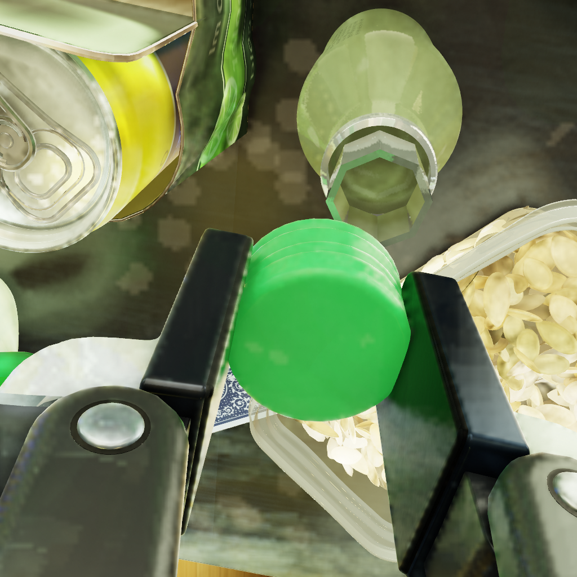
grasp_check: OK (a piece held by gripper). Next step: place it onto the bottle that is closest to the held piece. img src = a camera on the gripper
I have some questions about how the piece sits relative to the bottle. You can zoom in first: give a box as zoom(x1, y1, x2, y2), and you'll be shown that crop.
zoom(190, 100, 510, 420)
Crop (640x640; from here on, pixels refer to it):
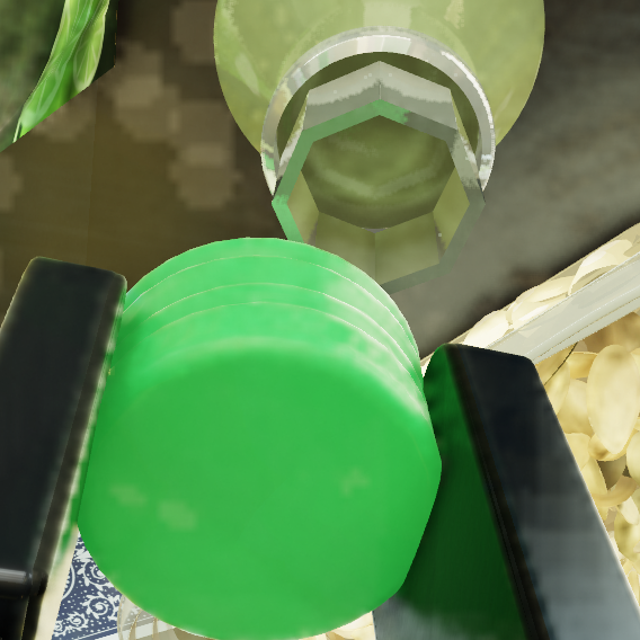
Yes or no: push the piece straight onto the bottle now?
No. Swing the piece's tail end 5° to the left, pivoting on its leading end. Move the piece 9.2 mm to the right and 5.1 mm toward the viewer. Then push it straight on.
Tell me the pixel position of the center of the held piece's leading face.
[256, 377]
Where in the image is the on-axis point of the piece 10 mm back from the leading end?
[255, 444]
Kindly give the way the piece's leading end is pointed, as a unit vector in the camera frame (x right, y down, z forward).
[0.05, -0.49, 0.87]
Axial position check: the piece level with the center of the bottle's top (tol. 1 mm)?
no
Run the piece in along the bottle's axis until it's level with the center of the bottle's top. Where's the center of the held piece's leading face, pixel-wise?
[279, 244]
